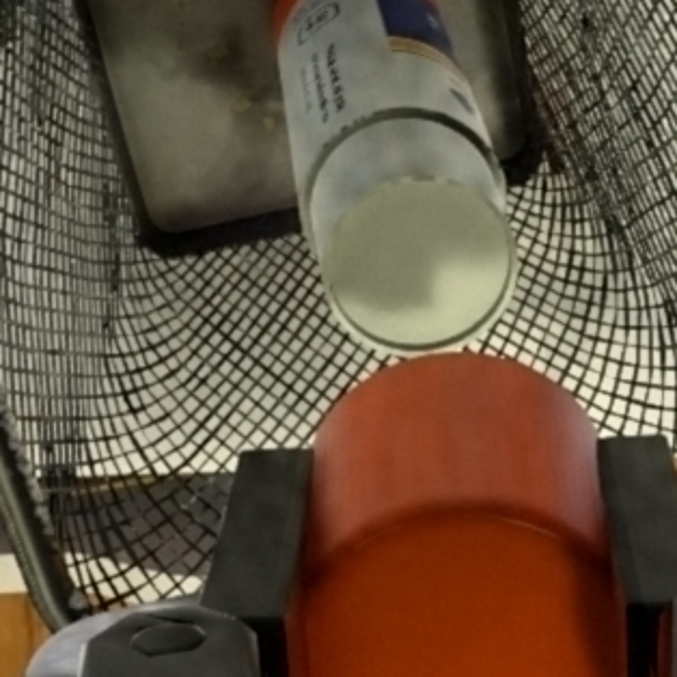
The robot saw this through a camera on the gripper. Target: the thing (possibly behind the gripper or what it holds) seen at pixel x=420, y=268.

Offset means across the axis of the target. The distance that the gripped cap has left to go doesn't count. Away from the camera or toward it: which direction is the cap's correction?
Away from the camera.

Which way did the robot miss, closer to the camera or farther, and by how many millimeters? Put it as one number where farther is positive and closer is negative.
-8 mm

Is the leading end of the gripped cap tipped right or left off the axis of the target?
Right
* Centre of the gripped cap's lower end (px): x=457, y=485
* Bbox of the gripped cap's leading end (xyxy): [305, 349, 609, 610]
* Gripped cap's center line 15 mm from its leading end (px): x=461, y=578
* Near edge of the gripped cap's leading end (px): x=423, y=353
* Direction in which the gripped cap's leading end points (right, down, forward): [-0.05, -0.53, 0.84]
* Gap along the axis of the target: 65 mm
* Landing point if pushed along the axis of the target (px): x=389, y=210
